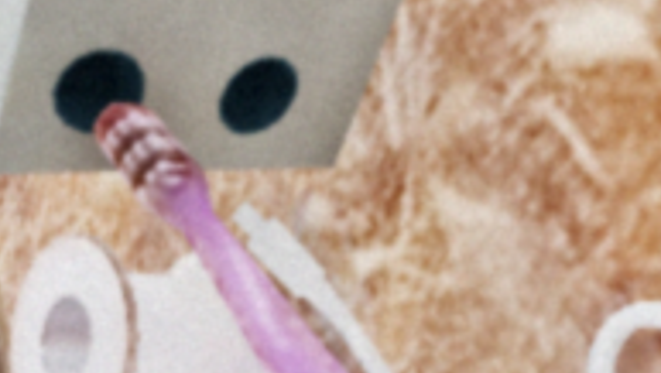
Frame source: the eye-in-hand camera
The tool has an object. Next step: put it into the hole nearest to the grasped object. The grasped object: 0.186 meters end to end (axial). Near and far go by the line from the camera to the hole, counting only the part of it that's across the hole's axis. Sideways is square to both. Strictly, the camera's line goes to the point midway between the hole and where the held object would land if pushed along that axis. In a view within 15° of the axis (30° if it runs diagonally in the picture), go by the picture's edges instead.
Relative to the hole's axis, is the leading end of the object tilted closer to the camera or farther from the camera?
Farther
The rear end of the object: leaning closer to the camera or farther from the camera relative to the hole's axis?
Closer
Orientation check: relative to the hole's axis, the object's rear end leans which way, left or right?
Left
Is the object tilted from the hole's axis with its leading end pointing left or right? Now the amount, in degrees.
2° right
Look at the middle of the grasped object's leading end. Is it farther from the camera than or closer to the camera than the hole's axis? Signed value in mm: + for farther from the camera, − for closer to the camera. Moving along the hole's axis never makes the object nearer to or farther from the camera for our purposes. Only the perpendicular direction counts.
4.8
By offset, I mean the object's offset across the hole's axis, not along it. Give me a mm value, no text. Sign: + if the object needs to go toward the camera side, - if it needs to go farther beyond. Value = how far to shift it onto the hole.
4.8
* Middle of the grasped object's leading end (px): [118, 116]
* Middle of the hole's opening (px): [99, 93]
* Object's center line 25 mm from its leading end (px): [168, 185]
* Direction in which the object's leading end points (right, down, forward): [-0.40, -0.56, 0.72]
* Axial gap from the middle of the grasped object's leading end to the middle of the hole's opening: 3.5 mm
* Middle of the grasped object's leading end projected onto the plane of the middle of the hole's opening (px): [111, 107]
